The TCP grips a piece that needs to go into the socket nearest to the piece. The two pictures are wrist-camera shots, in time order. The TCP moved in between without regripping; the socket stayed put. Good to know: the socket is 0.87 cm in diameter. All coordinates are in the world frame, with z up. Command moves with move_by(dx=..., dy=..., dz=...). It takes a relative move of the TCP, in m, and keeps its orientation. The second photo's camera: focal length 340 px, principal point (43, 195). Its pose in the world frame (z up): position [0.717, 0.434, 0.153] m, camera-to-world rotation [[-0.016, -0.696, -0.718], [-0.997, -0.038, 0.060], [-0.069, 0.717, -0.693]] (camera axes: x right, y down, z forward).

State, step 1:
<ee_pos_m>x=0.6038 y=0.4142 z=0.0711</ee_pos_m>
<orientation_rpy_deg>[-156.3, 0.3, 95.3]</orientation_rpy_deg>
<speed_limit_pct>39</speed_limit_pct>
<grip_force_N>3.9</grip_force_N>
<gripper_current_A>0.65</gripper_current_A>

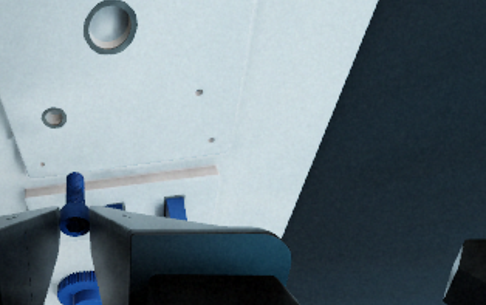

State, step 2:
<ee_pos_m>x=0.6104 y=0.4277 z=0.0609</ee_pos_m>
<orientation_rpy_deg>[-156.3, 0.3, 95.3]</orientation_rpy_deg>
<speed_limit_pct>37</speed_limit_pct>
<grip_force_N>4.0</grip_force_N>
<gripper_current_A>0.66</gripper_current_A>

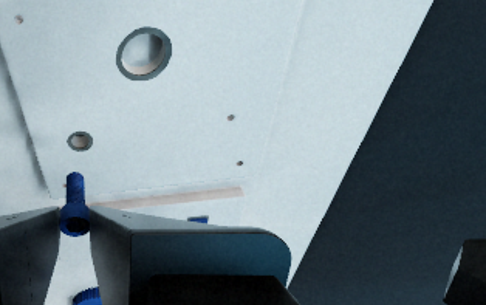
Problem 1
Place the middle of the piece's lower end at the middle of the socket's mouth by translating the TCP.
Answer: move_by(dx=0.0020, dy=-0.0023, dz=-0.0250)
